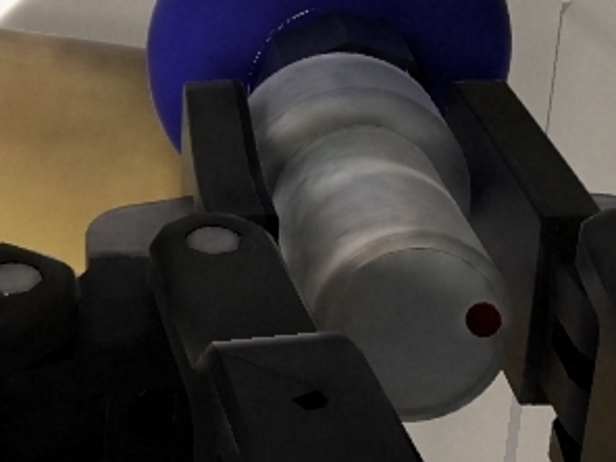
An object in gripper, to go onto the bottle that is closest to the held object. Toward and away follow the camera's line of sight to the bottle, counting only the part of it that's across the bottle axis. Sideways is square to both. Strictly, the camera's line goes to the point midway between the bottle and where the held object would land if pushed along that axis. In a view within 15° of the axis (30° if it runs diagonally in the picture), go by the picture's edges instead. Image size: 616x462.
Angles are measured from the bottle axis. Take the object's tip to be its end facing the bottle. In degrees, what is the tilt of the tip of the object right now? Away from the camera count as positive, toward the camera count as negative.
+6°

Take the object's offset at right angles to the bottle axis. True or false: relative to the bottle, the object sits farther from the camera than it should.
True

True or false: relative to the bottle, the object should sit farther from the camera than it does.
False

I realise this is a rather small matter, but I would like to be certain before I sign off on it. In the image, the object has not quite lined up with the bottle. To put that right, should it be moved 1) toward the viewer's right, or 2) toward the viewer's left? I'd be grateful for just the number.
1

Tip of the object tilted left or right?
Left

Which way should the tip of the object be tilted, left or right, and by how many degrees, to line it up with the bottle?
Right, 4 degrees

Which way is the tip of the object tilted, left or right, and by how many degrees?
Left, 4 degrees
